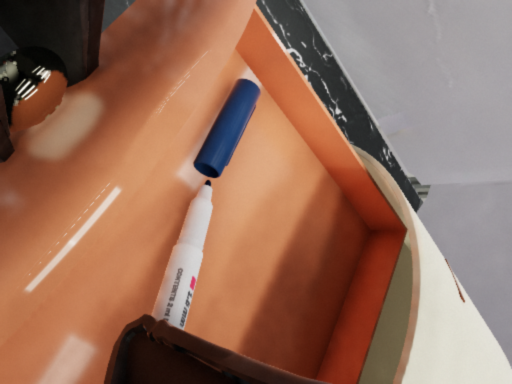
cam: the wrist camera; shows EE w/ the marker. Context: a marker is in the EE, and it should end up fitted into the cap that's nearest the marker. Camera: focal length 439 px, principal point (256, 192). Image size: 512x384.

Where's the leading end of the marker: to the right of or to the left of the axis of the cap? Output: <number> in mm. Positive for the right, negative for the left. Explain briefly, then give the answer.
Leading end at (208, 180), cap at (206, 170)
Gap along the axis ≈ 2.6 mm
Pushed straight in, it lands at (211, 174)
Its miss has a component of 6.8 px to the right
Scale that way ≈ 2.72 px/mm
Offset = 6.8 / 2.72 = 2.5 mm
So: 2.5
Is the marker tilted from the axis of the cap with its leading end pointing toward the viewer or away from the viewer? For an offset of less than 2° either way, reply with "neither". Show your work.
If it were straight, the marker would be seen about 67° from end-on
It's seen about 47° from end-on
Its rear end leans 67 - 47 = 20° toward the viewer, so its leading end points away from the viewer
So: Away
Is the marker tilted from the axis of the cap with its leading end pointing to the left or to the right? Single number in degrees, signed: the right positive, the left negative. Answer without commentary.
-7
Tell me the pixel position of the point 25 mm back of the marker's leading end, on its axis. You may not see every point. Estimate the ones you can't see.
(193, 233)
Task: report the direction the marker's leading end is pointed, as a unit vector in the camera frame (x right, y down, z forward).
[0.13, -0.72, 0.68]
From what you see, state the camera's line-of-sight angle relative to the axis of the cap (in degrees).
66
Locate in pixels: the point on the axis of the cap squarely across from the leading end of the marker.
(203, 175)
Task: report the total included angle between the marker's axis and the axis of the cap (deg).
22
